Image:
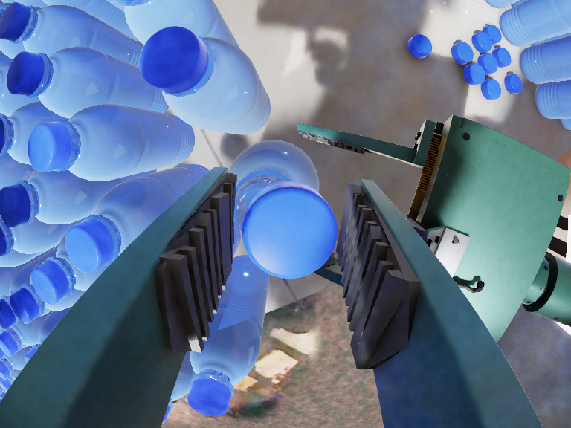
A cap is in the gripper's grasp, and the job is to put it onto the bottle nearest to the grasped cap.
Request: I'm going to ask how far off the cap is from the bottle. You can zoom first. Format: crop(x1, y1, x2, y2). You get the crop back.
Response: crop(170, 110, 380, 320)
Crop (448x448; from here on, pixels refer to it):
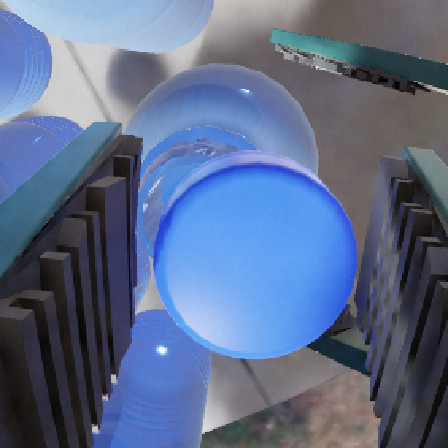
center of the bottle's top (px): (198, 218)
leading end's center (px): (251, 243)
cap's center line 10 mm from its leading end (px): (255, 261)
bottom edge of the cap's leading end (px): (251, 329)
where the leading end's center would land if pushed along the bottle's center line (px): (252, 216)
